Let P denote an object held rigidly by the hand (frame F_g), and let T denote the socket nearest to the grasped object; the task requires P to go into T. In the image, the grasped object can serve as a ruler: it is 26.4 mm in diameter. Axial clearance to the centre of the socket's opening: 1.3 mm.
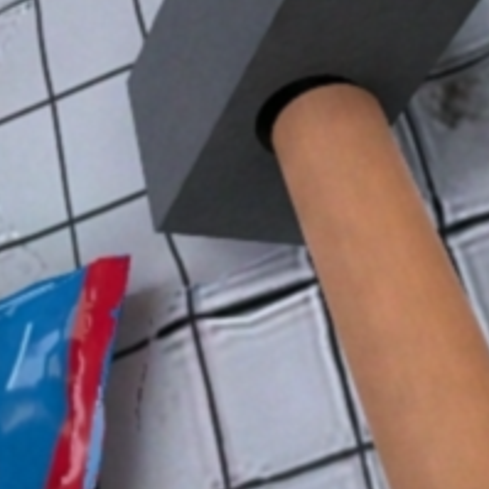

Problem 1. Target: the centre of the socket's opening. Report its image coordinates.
(312, 118)
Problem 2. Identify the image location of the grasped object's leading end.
(326, 124)
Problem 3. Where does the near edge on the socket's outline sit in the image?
(297, 79)
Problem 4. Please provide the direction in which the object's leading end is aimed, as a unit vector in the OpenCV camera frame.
[-0.32, -0.72, 0.61]
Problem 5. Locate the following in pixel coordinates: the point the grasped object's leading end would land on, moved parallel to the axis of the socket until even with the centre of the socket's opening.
(325, 120)
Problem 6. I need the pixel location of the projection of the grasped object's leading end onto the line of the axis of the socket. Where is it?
(314, 122)
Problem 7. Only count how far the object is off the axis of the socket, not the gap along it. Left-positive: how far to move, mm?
2.5 mm
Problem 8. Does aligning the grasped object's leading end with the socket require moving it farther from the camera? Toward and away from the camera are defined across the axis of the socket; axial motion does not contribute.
No
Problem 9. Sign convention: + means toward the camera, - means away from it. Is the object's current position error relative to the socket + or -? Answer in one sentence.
The error is -.
